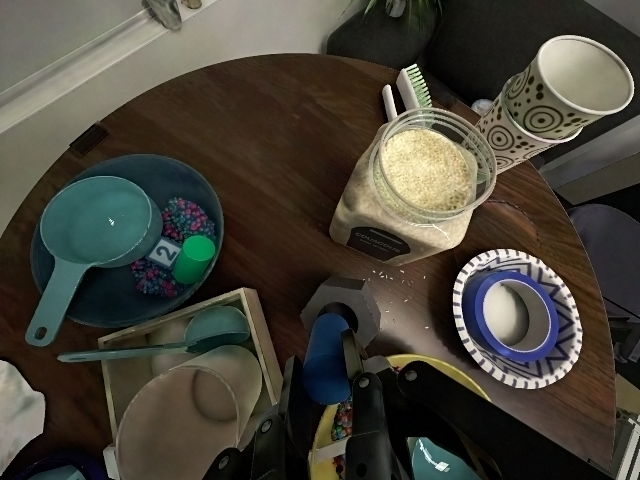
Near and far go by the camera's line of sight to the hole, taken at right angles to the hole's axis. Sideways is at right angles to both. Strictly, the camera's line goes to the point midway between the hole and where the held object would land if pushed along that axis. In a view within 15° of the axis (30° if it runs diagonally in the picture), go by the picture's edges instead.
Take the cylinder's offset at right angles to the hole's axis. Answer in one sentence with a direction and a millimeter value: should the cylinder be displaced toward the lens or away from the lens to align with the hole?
It should be displaced 5 mm toward the lens.

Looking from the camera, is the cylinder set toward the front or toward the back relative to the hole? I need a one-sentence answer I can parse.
It is set toward the back.

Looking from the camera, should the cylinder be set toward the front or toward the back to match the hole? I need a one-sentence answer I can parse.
It should be set toward the front.

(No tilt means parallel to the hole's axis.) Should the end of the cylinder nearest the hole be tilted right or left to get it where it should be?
right

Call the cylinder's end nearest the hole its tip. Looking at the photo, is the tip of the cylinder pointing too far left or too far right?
It's pointing too far left.

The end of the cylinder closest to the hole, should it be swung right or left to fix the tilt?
It should be swung right.
